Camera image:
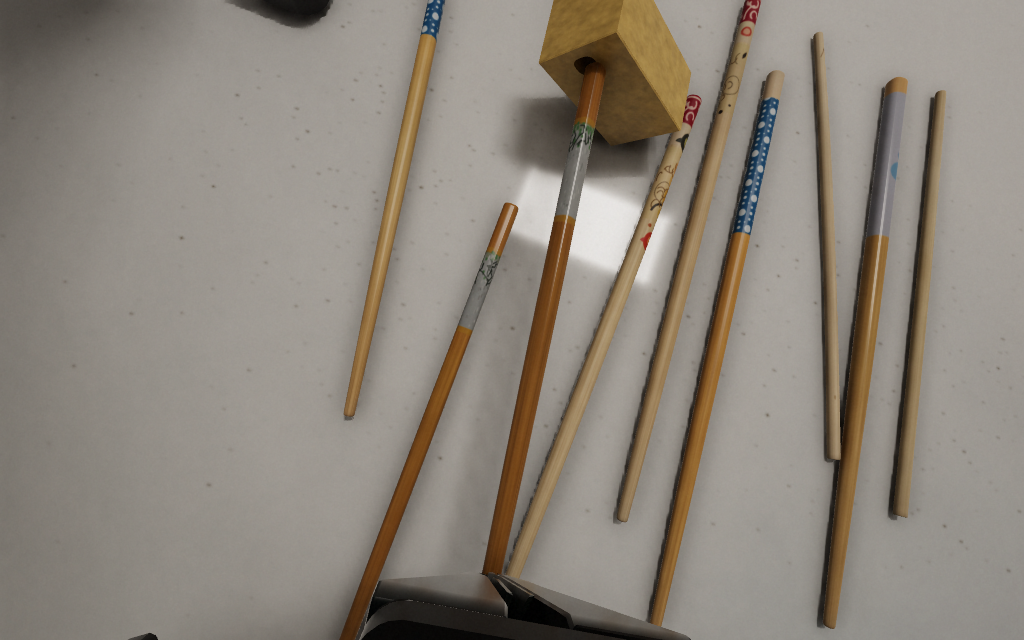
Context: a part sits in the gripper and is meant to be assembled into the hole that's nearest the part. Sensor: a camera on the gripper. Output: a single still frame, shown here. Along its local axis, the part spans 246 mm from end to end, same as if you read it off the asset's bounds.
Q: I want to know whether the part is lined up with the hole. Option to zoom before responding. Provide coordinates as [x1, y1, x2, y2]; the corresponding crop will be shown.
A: [530, 0, 650, 120]
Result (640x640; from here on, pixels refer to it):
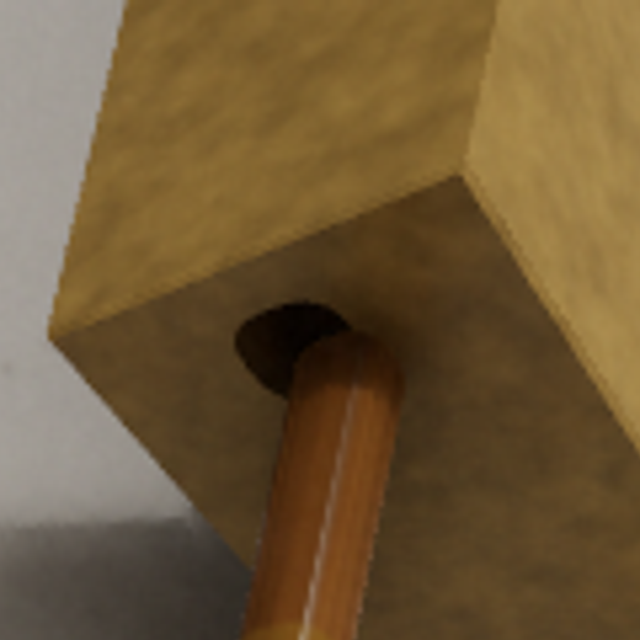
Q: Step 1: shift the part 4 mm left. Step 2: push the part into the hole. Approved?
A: Yes. It's already straight, so go ahead.
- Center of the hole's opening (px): (300, 351)
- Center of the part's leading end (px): (353, 364)
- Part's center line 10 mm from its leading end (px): (324, 502)
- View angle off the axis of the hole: 51 degrees
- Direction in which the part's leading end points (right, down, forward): [0.21, -0.97, 0.13]
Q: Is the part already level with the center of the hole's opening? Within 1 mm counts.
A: Yes
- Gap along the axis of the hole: 1 mm
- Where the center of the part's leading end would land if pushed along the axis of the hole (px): (354, 357)
